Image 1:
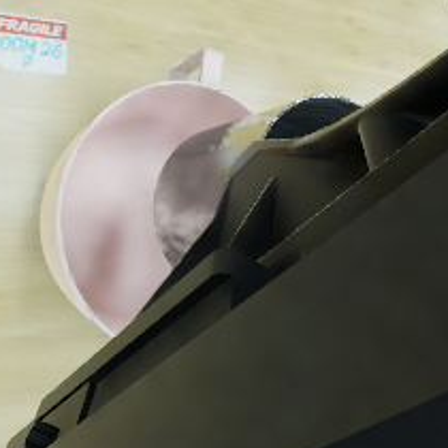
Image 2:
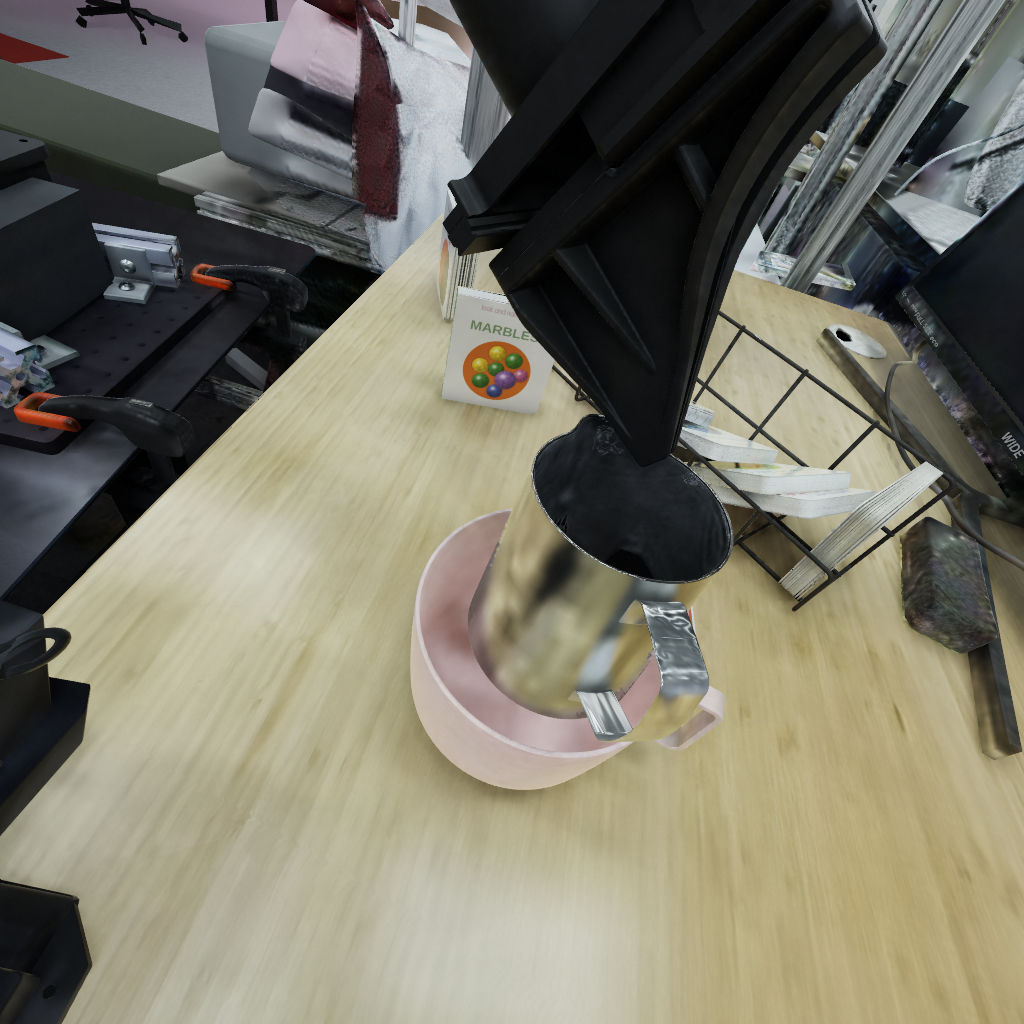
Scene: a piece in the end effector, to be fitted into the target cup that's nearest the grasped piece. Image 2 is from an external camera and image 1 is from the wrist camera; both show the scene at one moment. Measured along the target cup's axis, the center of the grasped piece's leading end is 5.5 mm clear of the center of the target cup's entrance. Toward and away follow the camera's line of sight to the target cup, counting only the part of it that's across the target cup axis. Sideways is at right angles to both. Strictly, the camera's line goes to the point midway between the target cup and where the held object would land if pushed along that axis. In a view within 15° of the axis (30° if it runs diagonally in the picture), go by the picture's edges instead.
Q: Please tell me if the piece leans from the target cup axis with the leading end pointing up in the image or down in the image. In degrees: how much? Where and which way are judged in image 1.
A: 1° down

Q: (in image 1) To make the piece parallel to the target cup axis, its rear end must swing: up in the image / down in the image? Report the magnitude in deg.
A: 1° down

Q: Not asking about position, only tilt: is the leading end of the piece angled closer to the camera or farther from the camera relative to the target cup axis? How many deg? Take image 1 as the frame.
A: 3° farther

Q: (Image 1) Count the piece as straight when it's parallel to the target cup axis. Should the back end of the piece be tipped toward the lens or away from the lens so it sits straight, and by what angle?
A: Away from the lens, 3°

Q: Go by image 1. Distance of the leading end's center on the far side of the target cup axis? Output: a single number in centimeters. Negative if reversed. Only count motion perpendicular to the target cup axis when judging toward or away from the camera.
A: 1.48
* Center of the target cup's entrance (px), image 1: [194, 207]
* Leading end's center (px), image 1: [227, 207]
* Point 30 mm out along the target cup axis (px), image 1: [225, 205]
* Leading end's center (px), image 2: [553, 633]
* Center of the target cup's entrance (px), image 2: [553, 610]
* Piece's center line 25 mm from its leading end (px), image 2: [572, 601]
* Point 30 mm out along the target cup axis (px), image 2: [574, 574]
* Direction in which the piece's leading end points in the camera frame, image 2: [-0.25, 0.68, 0.69]
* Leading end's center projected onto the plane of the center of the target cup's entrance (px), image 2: [549, 639]
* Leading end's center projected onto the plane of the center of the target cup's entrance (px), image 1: [221, 207]
